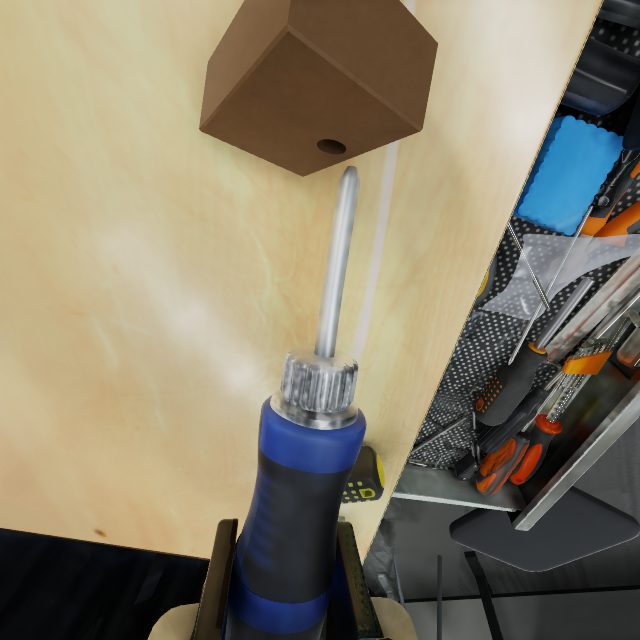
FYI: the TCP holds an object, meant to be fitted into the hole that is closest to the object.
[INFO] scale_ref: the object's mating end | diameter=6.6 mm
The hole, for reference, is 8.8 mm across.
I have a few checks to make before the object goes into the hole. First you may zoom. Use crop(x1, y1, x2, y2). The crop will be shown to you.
crop(300, 110, 450, 260)
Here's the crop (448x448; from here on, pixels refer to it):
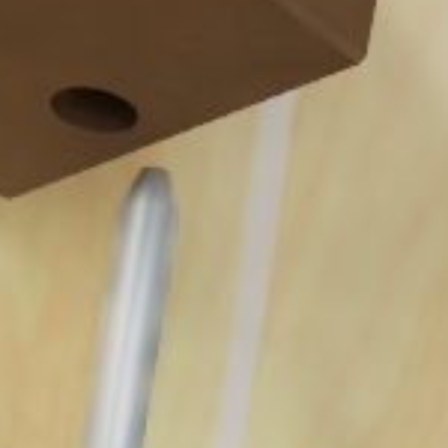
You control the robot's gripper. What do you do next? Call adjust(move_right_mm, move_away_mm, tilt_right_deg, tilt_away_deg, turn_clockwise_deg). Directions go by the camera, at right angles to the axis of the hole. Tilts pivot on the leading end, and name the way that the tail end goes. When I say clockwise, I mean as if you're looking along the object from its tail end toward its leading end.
adjust(-7.0, 0.1, 0, -4, 0)
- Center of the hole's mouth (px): (94, 110)
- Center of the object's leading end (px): (156, 172)
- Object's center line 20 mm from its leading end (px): (119, 377)
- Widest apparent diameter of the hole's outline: 89 px
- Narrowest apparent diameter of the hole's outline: 42 px
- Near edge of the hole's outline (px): (96, 88)
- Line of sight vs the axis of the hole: 65 degrees
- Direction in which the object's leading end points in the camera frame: [0.17, -0.98, -0.14]
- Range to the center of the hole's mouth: 10.4 cm
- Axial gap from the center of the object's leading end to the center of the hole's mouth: 4.8 mm
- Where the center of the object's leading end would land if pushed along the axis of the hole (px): (164, 122)
